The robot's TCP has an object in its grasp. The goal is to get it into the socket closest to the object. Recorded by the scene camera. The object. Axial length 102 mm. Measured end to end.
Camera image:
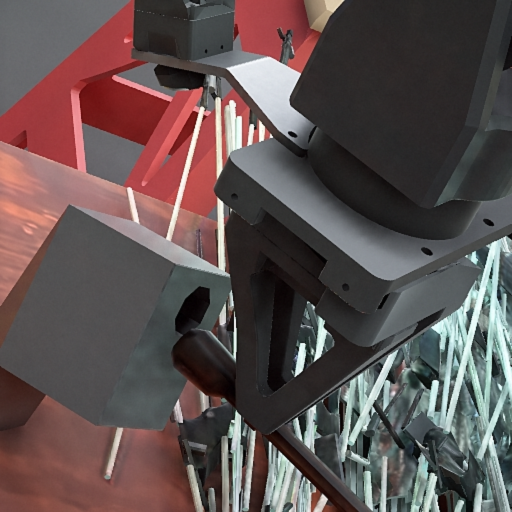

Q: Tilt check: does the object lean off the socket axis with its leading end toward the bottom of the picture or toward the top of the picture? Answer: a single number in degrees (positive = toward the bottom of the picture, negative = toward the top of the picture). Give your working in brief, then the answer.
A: Leading end at (183, 340)
50 mm back along its center line: (284, 440)
If it were straight, that would be at (298, 407)
The difference has a component of 35.9 px toward the bottom of the picture
At about 2.97 px/mm, that's 35.9 / 2.97 = 12.1 mm
Its rear end leans asin(12.1 / 50) = 14° that way, so its leading end points toward the top of the picture
Final answer: -14
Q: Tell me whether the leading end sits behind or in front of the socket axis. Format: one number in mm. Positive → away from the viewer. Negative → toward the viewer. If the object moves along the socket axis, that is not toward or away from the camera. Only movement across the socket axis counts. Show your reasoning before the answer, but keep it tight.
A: Leading end at (183, 340), socket at (192, 311)
Gap along the axis ≈ 7.2 mm
Pushed straight in, it lands at (167, 331)
Its miss has a component of 11.5 px toward the viewer
Scale that way ≈ 1.29 px/mm
Offset = 11.5 / 1.29 = 8.9 mm
Final answer: -8.9
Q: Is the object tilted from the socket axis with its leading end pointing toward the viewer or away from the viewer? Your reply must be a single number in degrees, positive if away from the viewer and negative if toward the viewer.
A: -11
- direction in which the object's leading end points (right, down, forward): [-0.70, -0.67, 0.27]
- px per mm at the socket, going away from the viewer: 1.3
